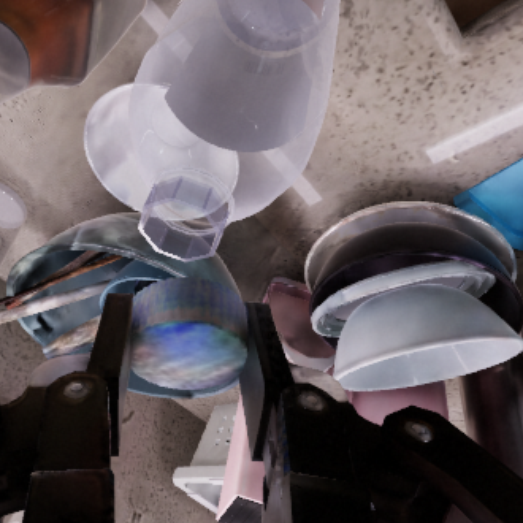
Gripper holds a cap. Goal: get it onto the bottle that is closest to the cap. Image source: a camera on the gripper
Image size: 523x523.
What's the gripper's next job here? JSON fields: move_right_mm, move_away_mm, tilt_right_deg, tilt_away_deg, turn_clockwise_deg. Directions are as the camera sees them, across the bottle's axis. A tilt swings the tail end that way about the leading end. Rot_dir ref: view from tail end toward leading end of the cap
{"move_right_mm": -10.7, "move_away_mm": -2.1, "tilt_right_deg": -13, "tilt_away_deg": 6, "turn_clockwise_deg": 0}
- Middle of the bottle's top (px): [179, 231]
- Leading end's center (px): [187, 315]
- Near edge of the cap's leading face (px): [201, 276]
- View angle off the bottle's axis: 47 degrees
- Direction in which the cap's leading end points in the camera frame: [0.01, -0.69, 0.72]
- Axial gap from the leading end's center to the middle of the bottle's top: 27 mm
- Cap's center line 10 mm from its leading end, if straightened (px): [177, 345]
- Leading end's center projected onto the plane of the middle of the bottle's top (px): [209, 247]
